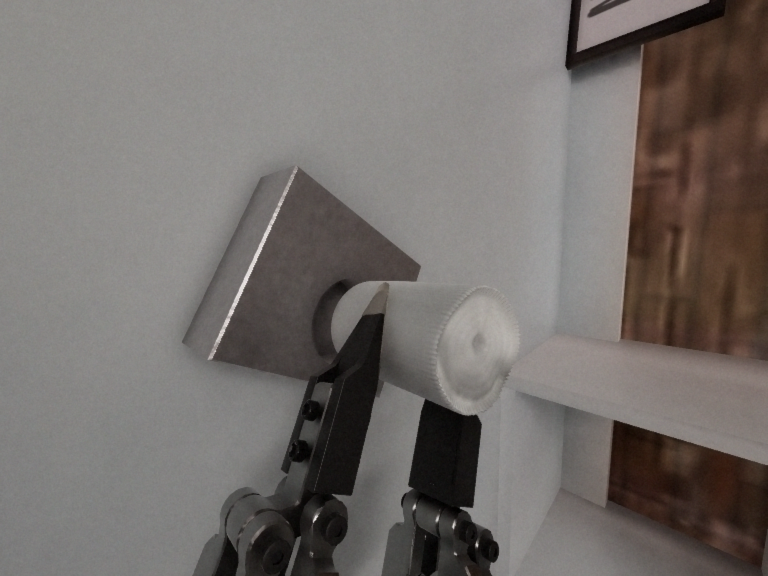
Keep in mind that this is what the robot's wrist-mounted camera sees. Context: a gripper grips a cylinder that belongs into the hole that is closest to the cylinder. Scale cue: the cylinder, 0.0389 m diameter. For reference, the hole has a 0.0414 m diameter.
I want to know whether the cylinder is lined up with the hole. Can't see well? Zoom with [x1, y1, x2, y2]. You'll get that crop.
[240, 170, 570, 500]
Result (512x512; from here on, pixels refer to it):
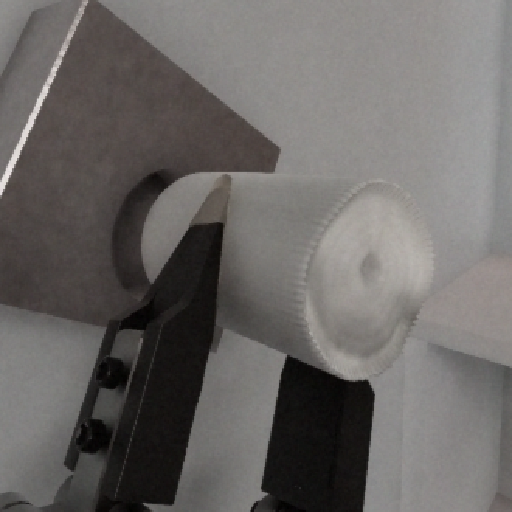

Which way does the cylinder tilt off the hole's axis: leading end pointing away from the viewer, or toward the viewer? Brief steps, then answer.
Leading end at (198, 239)
50 mm back along its center line: (325, 267)
If it were straight, that would be at (356, 274)
The difference has a component of 26.2 px toward the viewer
At about 2.33 px/mm, that's 26.2 / 2.33 = 11.2 mm
Its rear end leans asin(11.2 / 50) = 13° that way, so its leading end points away from the viewer
Answer: Away

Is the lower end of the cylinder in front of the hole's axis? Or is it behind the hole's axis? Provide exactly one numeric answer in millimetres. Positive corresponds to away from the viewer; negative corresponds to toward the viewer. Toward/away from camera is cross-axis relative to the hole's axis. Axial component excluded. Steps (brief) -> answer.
Leading end at (198, 239), hole at (168, 236)
Gap along the axis ≈ 12.0 mm
Pushed straight in, it lands at (171, 232)
Its miss has a component of 1.9 px away from the viewer
Scale that way ≈ 2.47 px/mm
Offset = 1.9 / 2.47 = 0.8 mm
Answer: +0.8

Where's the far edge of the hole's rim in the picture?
(213, 246)

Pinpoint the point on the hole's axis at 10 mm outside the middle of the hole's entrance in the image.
(190, 241)

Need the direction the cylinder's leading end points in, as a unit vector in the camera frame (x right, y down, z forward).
[-0.56, -0.02, 0.83]
